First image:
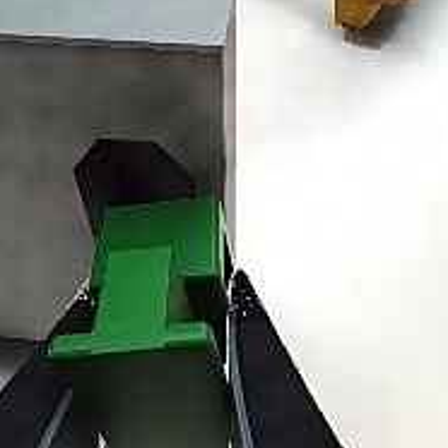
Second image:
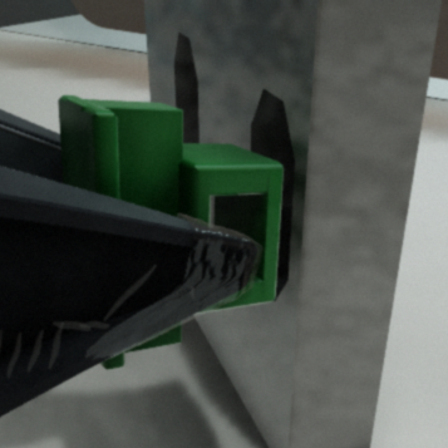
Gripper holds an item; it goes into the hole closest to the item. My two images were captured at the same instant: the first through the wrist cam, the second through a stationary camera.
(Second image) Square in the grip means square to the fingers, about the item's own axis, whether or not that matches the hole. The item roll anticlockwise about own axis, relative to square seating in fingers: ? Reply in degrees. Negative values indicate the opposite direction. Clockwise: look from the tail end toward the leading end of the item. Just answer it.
8
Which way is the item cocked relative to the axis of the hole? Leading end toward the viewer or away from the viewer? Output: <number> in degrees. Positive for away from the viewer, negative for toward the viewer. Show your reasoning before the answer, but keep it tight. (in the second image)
Leading end at [255, 221]
10 mm back along its center line: [209, 224]
If it were straight, that would be at [207, 227]
The difference has a component of 2.0 px toward the viewer
At about 1.39 px/mm, that's 2.0 / 1.39 = 1.4 mm
Its tail end leans asin(1.4 / 10) = 8° that way, so its leading end points away from the viewer
Answer: 8
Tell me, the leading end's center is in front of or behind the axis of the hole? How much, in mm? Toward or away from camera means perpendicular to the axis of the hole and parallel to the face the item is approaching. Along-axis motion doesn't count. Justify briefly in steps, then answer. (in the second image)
The second image: leading end at [255, 221], hole at [269, 201]
The first image: leading end at [174, 245], hole at [141, 214]
Let g be the gap along the axis, d the offset away from the second image's camera, and s the offset downward in the second image
s ≈ 3.8 mm
In the second image it looks 3.3 mm out along the axis: 0.93 g + 0.36 d - 0.01 s = 3.3
In the first image it looks 7.9 mm across the axis (right is positive): -0.77 d + 0.64 s = 7.9
Solving: g = 6.3 mm, d = -7.1 mm
Answer: In front, 7.1 mm
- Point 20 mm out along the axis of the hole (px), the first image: [118, 305]
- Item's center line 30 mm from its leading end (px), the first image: [164, 398]
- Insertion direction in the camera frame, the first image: [0.10, -0.69, 0.72]
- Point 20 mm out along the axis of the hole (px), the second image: [177, 211]
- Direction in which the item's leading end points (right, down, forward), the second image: [0.80, -0.14, 0.58]
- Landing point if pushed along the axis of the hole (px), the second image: [283, 218]
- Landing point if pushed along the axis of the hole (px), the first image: [179, 218]
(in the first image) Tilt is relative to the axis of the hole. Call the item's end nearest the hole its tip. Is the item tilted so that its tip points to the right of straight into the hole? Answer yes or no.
no
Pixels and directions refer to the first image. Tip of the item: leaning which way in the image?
Left
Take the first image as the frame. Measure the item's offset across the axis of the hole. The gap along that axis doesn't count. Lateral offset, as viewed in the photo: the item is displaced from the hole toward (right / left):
Right
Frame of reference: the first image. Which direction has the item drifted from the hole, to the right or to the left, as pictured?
It has drifted to the right.
